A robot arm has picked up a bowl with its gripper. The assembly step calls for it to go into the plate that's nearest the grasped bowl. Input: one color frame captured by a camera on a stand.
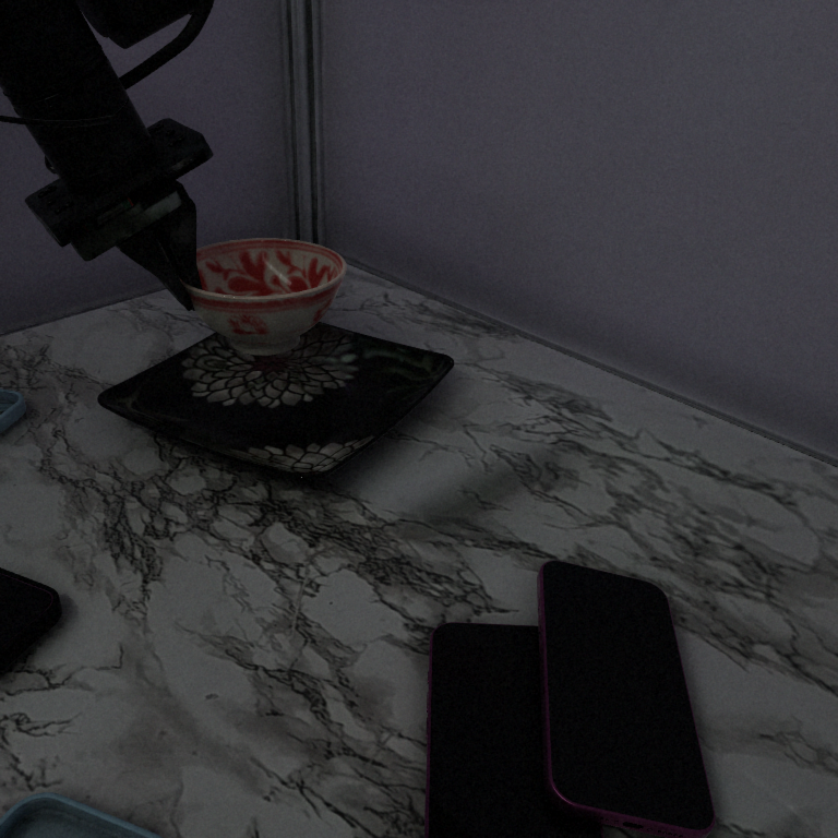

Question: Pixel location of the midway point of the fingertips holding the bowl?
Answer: [193, 301]
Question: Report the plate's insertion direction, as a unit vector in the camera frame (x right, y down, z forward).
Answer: [-0.03, 0.86, 0.52]
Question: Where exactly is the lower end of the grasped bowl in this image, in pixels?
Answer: [265, 341]
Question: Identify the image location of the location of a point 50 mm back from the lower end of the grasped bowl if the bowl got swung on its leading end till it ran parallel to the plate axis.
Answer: [261, 275]
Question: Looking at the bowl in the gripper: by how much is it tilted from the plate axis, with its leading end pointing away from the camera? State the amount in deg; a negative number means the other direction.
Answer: -1
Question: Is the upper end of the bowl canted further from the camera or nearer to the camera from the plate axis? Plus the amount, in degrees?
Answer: further, 1°
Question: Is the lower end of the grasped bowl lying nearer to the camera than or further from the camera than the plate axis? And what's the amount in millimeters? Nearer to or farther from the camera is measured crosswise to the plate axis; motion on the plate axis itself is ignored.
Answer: further, 9 mm
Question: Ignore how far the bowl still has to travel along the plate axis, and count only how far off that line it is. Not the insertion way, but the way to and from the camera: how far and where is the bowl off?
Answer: 9 mm too far from the camera
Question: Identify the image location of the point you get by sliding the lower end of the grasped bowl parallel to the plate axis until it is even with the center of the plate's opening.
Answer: [267, 376]
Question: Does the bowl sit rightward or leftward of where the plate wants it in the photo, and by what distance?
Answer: Leftward, 13 mm
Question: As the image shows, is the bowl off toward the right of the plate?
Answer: No
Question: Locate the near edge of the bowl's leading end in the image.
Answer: [266, 355]
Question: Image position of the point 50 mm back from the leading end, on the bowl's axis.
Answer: [261, 274]
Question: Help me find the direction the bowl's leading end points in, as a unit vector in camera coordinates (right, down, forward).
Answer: [-0.03, 0.86, 0.50]
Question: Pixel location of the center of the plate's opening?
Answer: [285, 381]
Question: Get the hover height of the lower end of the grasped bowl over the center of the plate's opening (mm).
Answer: 29 mm
